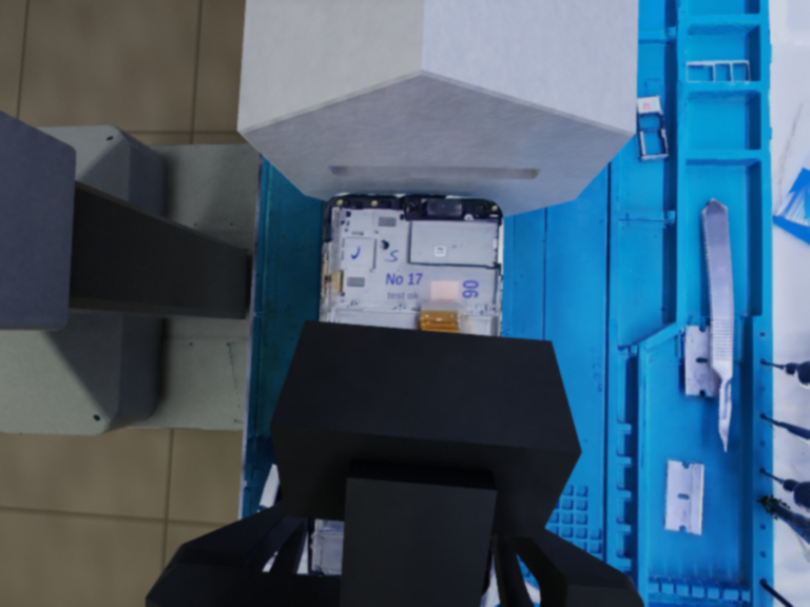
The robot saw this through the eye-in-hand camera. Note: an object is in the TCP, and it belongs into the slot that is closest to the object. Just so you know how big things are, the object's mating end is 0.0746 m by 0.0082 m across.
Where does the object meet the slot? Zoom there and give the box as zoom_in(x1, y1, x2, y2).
zoom_in(250, 70, 640, 460)
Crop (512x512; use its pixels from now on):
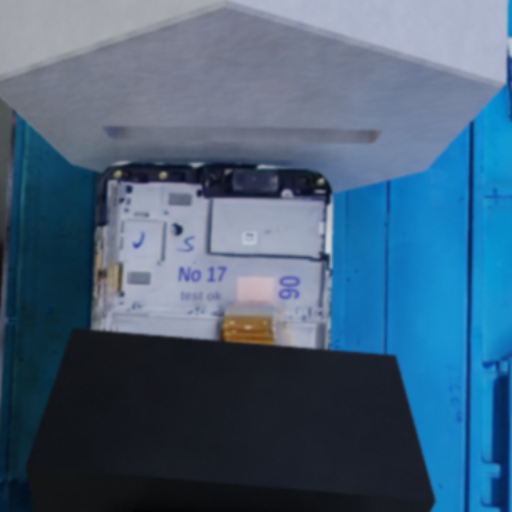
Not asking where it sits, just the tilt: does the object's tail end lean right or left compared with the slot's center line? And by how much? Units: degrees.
0 degrees
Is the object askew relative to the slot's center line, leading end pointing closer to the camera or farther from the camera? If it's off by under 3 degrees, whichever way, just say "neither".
neither
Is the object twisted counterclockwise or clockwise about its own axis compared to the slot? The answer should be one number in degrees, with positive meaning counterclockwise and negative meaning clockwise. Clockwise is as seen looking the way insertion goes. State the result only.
-5
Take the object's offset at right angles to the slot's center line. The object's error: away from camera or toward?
Away from the camera.
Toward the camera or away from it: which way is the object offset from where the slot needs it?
Away
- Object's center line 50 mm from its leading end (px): (209, 320)
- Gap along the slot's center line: 4 mm
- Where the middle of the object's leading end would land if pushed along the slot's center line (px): (216, 152)
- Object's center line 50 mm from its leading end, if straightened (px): (208, 320)
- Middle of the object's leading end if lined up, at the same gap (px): (239, 147)
